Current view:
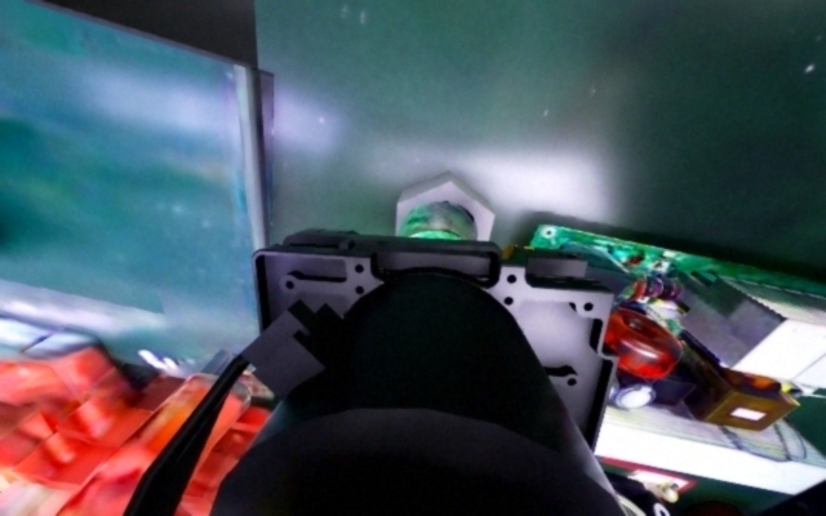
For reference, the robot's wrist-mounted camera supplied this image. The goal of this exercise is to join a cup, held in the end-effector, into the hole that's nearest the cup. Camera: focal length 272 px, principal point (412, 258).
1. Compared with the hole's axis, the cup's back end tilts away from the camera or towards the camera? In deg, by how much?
1.0° away
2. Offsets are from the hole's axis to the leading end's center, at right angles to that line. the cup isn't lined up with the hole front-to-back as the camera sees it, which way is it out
forward, toward the camera
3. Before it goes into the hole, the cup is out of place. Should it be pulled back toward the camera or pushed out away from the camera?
Pushed out
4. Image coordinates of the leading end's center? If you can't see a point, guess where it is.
(436, 238)
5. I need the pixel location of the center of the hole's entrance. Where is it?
(441, 235)
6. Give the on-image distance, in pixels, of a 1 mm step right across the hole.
1.2
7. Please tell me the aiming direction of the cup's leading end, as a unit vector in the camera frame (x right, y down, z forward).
[0.11, -0.48, 0.87]
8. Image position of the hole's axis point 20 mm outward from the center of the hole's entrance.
(442, 245)
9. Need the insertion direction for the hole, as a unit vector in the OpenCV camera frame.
[0.09, -0.47, 0.88]
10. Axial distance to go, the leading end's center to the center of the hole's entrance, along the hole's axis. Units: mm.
Can't tell exactly at this size: roughly 13 to 37 mm. A closer look would help.
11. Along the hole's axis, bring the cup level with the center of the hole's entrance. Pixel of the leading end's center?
(437, 225)
